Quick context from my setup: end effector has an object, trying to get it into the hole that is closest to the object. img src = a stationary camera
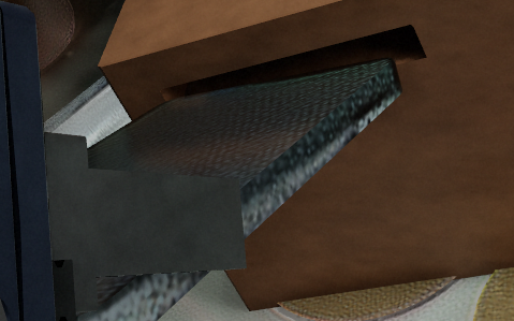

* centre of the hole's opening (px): [286, 74]
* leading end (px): [282, 92]
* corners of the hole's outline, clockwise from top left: [159, 90], [412, 24], [426, 57], [176, 118]
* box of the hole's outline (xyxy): [159, 24, 426, 118]
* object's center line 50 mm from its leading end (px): [201, 150]
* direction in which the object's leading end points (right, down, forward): [0.52, -0.32, 0.79]
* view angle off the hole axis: 39°
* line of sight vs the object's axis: 30°
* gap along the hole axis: 9 mm
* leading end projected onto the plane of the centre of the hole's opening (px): [286, 73]
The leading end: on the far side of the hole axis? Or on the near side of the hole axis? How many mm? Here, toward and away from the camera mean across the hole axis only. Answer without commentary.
0 mm
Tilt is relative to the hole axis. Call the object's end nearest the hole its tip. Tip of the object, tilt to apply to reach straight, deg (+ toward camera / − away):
16°
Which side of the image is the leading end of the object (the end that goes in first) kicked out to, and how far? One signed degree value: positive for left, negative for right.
-19°
